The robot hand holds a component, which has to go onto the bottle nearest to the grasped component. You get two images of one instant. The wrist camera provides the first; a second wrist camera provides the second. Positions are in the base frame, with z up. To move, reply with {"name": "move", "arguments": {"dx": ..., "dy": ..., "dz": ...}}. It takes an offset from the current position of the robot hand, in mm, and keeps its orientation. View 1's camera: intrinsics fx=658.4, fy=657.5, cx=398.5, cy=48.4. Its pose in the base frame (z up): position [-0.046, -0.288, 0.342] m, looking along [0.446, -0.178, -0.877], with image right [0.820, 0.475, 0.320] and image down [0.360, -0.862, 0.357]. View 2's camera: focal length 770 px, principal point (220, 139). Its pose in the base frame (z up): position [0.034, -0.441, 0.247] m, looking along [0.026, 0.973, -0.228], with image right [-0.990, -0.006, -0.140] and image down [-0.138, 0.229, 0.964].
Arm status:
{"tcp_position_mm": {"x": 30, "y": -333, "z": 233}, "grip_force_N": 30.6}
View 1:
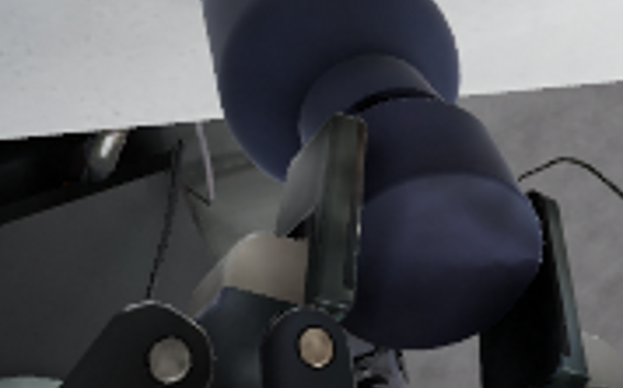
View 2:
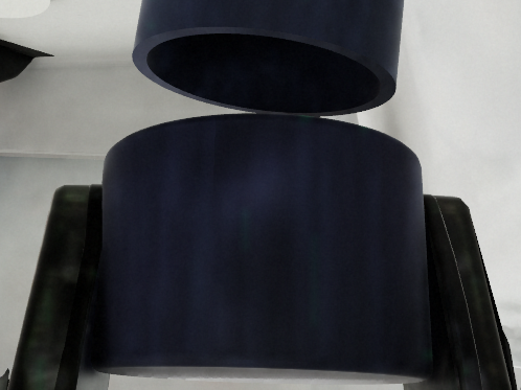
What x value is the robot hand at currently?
30
